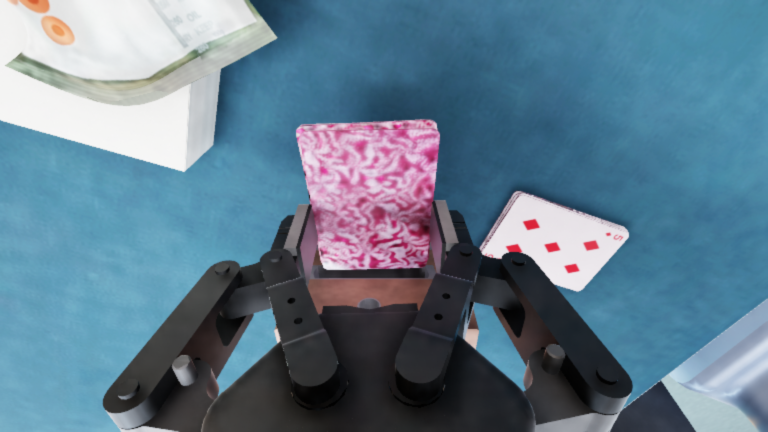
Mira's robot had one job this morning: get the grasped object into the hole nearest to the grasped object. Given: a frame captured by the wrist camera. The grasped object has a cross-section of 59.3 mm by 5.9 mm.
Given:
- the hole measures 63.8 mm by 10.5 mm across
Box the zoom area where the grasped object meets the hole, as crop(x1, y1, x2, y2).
crop(270, 40, 550, 320)
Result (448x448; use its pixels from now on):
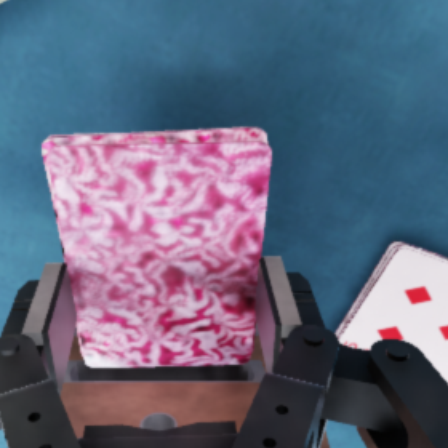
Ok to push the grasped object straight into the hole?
No. Tilt the grasped object's tail end 11° farther from the camera, pivoting on its leading end. Shift the grasped object 2.5 mm left and 3.6 mm closer to the camera. Then slide it straight in.
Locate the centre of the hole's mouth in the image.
[161, 371]
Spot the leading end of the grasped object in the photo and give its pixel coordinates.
[168, 360]
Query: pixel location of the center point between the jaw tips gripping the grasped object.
[164, 290]
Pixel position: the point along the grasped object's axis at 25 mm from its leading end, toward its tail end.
[165, 310]
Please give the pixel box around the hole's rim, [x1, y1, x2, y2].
[69, 361, 254, 381]
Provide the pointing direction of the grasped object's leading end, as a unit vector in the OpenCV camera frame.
[0.02, 0.73, 0.68]
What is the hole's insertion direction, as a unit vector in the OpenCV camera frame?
[0.01, 0.85, 0.53]
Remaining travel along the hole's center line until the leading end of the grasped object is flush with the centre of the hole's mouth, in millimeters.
1.9 mm
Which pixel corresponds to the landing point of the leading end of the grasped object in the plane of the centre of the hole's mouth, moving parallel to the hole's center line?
[168, 364]
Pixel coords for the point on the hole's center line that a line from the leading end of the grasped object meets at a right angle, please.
[161, 367]
